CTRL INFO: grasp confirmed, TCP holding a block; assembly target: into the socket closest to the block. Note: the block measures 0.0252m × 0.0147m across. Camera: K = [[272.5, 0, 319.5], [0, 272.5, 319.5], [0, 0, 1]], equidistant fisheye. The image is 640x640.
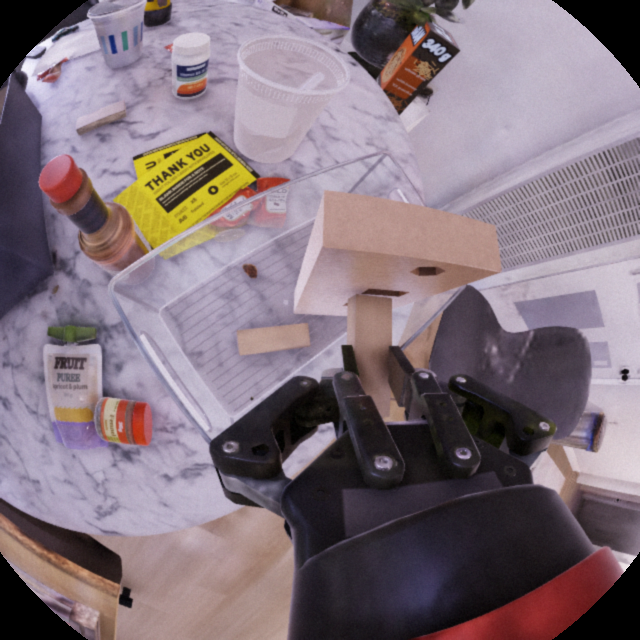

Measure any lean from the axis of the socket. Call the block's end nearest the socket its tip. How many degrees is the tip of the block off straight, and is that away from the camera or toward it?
2°, away from the camera

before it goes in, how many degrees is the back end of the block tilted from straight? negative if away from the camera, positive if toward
+2°

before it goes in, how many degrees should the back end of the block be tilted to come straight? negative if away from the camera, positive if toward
-2°

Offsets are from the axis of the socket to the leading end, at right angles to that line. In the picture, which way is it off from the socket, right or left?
left
